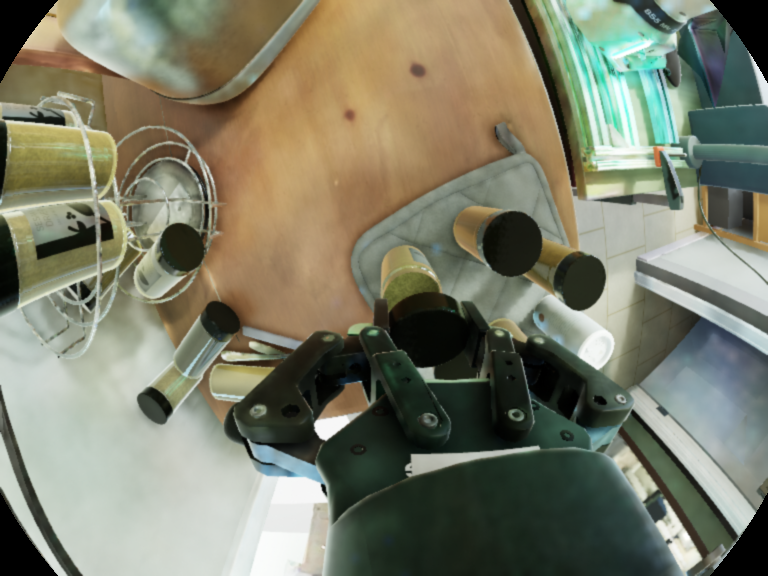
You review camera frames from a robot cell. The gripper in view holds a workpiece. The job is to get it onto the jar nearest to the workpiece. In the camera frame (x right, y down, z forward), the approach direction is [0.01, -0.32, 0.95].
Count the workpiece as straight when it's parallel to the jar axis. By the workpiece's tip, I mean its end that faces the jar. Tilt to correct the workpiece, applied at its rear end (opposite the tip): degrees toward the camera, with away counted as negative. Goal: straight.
18°
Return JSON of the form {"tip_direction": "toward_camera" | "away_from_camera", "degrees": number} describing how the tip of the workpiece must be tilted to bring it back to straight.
{"tip_direction": "away_from_camera", "degrees": 18}
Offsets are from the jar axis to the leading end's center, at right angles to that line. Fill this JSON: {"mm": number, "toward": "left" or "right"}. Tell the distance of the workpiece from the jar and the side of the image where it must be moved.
{"mm": 3.7, "toward": "left"}
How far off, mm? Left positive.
-3.7 mm
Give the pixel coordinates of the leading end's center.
(425, 323)
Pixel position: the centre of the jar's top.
(412, 297)
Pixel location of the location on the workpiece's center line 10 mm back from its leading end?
(428, 336)
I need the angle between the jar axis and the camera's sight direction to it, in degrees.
21
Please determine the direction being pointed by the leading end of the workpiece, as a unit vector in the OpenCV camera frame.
[-0.04, -0.59, 0.81]
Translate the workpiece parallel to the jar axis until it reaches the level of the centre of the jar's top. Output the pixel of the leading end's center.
(417, 296)
